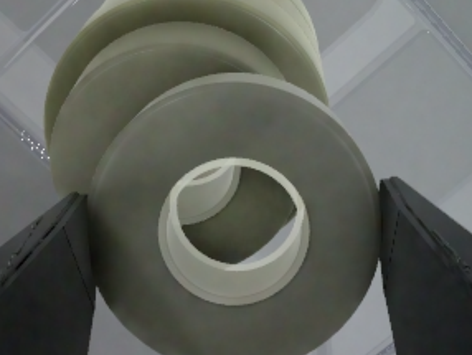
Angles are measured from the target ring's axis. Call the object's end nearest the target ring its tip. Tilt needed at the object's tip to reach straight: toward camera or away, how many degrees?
Toward, 12°

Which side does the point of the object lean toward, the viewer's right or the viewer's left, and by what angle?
The viewer's right, 2°

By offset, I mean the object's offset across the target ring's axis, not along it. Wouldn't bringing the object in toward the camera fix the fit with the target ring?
Yes

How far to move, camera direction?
0.8 mm toward the camera.

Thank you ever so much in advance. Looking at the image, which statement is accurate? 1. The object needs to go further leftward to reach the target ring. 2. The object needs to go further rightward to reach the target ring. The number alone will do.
1

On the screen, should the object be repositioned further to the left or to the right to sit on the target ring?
It should be repositioned further to the left.
